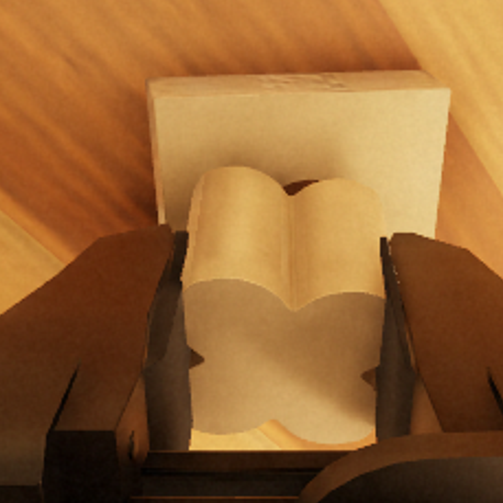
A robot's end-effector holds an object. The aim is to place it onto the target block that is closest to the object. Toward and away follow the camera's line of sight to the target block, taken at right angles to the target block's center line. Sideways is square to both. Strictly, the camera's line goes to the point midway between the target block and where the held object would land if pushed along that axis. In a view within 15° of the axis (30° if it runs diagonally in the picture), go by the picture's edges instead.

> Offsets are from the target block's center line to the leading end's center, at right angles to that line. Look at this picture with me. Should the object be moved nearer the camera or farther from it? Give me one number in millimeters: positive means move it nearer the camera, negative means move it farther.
-3.1 mm

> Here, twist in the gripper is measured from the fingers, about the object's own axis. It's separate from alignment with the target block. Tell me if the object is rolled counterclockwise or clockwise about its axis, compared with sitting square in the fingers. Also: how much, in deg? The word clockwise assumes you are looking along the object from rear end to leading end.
7.2° clockwise

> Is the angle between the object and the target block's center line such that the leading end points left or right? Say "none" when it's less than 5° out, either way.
right

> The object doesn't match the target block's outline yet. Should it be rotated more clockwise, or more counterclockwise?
It should be rotated more counterclockwise.

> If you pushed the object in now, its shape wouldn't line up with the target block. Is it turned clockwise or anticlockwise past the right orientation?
It's turned clockwise past it.
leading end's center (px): (282, 247)
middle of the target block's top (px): (307, 231)
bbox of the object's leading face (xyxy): [183, 159, 390, 323]
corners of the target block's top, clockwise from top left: (152, 100), (454, 77), (424, 332), (175, 370)
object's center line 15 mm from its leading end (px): (282, 311)
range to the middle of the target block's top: 12.6 cm
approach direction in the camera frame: [-0.27, -0.53, 0.80]
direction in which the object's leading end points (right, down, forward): [-0.03, -0.61, 0.79]
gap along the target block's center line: 5.3 mm
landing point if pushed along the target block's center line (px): (273, 231)
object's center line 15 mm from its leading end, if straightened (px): (311, 301)
